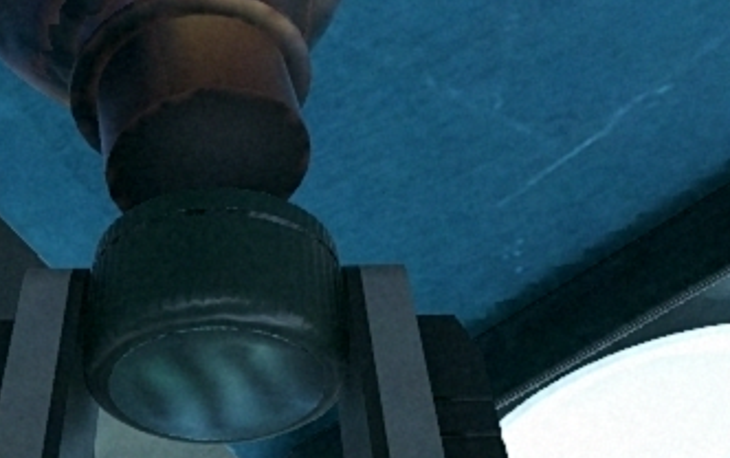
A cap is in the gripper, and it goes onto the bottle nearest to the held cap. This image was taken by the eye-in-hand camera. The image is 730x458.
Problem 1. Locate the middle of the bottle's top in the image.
[209, 165]
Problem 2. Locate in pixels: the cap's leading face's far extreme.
[232, 329]
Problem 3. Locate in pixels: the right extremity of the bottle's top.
[311, 143]
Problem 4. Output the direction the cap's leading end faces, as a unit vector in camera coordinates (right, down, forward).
[-0.01, -0.67, 0.74]
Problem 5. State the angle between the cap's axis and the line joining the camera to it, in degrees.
55 degrees
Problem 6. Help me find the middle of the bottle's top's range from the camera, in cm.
14.0 cm
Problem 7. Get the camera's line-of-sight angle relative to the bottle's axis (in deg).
45 degrees
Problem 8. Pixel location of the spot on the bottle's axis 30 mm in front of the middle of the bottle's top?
[256, 375]
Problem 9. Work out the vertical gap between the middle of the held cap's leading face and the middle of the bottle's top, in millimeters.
10.4 mm
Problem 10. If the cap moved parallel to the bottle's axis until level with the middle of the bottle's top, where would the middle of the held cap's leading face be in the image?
[202, 198]
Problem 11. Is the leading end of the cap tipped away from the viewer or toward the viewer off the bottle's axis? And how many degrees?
Toward, 4 degrees
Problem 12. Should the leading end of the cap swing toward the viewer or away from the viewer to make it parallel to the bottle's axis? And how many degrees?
Away, 4 degrees
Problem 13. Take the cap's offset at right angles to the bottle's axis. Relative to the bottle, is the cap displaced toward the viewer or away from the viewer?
Away from the viewer
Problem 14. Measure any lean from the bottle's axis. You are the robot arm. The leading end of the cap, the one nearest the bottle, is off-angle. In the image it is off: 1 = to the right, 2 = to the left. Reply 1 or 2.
1
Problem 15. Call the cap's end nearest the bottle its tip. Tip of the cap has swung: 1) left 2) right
2
